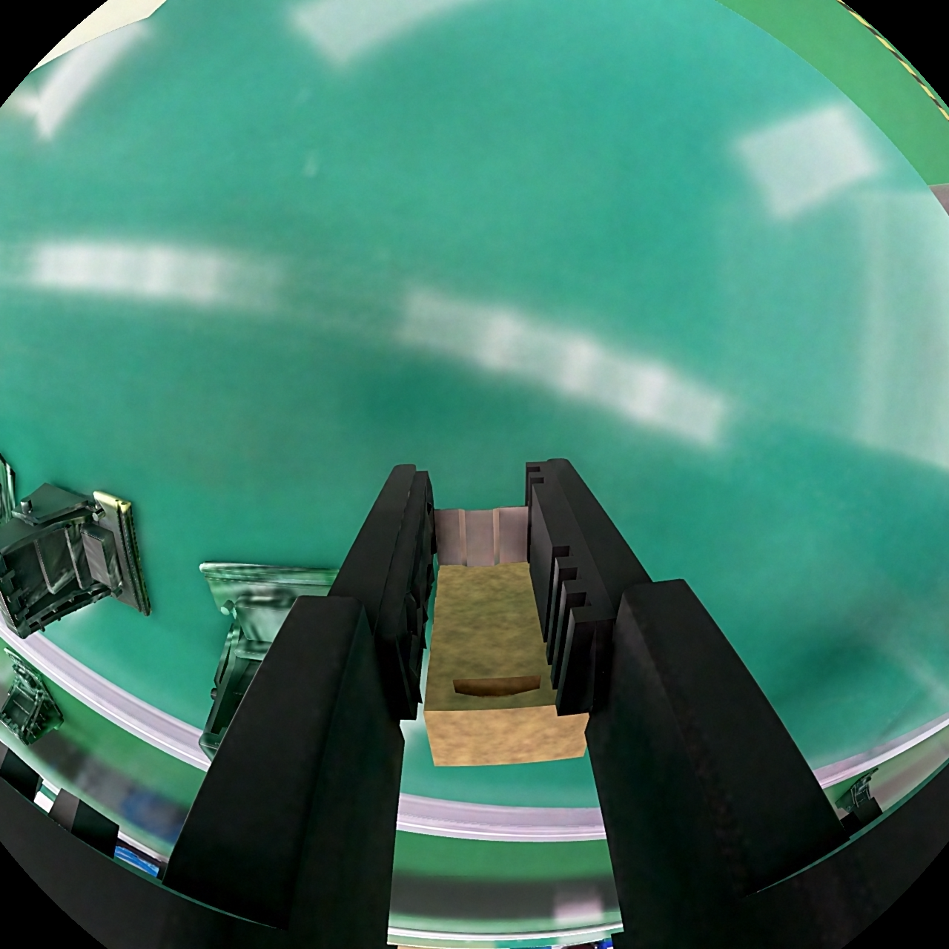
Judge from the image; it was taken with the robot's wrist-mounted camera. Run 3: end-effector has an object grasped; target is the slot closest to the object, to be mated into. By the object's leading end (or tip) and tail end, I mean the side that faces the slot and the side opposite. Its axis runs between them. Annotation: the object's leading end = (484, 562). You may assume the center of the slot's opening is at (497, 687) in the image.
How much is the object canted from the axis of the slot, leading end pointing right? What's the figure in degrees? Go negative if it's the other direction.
0
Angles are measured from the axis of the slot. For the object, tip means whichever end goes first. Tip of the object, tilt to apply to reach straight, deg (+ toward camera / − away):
-5°
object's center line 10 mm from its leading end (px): (483, 508)
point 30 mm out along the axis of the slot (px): (496, 576)
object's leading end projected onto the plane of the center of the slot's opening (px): (488, 688)
